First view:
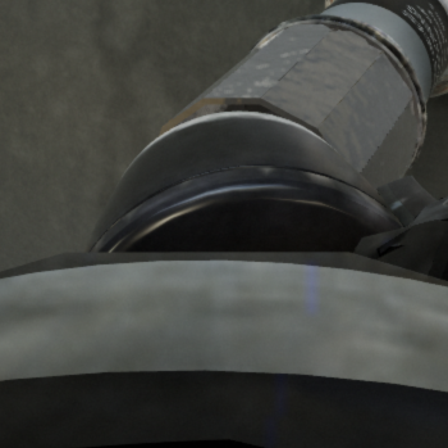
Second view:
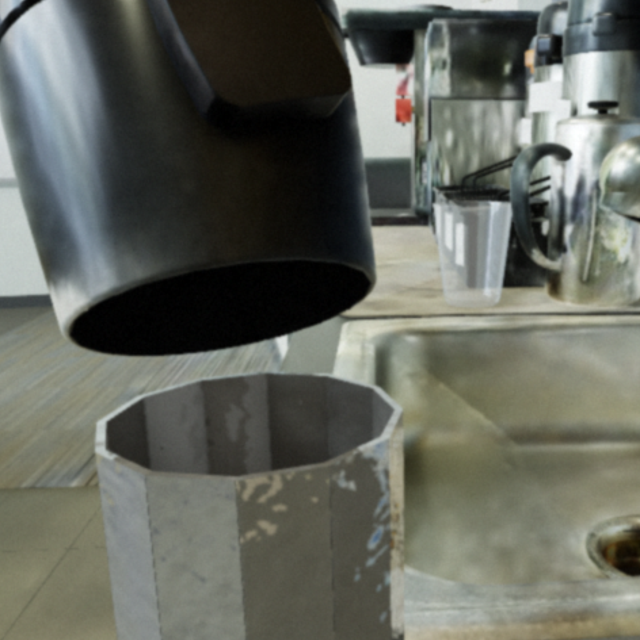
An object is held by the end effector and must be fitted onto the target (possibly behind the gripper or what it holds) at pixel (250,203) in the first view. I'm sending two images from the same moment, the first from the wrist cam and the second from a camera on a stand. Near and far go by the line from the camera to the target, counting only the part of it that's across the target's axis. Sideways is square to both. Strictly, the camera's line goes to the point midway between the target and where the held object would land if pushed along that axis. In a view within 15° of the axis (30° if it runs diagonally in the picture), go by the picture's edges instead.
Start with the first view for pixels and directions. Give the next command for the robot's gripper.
Swing the object's rear end 17° to the left and 23° further from the camera, pivoting on its leading end. Shift the object 2.0 mm to the left and 4.8 mm further from the camera. Then guide it straight on.
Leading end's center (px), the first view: (238, 234)
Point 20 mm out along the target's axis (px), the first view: (209, 251)
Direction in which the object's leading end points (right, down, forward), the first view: [-0.12, -0.33, 0.93]
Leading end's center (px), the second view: (230, 315)
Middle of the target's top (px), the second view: (253, 415)
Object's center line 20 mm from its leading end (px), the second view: (208, 204)
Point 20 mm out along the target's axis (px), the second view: (245, 297)
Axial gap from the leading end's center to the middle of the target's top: 16.2 mm
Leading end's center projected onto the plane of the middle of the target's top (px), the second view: (236, 407)
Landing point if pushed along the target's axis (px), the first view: (269, 195)

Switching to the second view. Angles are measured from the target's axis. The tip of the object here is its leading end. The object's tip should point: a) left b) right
a
